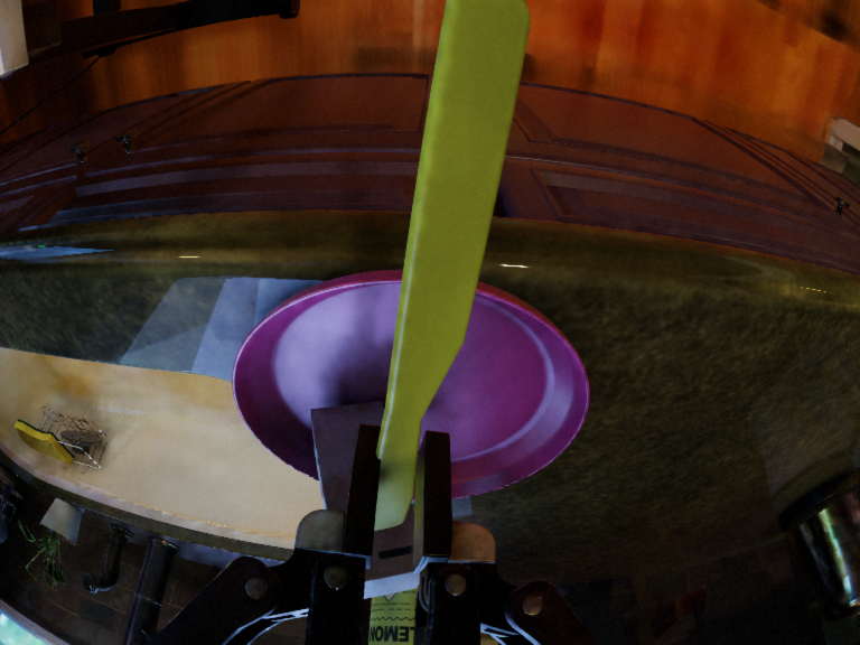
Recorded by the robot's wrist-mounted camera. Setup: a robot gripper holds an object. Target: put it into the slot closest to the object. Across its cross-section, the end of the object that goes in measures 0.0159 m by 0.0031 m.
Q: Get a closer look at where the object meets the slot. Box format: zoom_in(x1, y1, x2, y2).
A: zoom_in(320, 460, 450, 590)
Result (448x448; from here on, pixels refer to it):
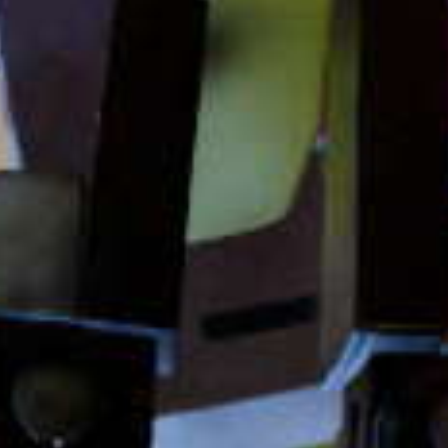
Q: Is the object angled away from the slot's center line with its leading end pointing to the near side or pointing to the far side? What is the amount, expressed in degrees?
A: Far side, 1°
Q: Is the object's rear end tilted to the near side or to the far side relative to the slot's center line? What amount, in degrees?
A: Near side, 1°
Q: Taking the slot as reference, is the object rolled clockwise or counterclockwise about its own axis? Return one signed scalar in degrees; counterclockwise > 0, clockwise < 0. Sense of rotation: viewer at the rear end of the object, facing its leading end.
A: 2
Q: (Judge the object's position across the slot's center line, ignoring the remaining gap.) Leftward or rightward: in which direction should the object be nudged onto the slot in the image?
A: Rightward
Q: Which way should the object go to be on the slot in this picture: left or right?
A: right
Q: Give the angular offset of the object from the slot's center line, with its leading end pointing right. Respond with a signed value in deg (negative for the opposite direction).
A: 1
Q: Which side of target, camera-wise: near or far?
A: Far.
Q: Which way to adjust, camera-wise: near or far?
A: Near.
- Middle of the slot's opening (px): (265, 317)
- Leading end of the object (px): (225, 226)
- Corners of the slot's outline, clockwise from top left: (198, 316), (322, 292), (330, 318), (205, 343)
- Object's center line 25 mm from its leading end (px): (239, 147)
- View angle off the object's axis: 19°
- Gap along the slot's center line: 25.2 mm
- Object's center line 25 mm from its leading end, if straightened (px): (245, 143)
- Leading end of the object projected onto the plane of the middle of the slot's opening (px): (210, 289)
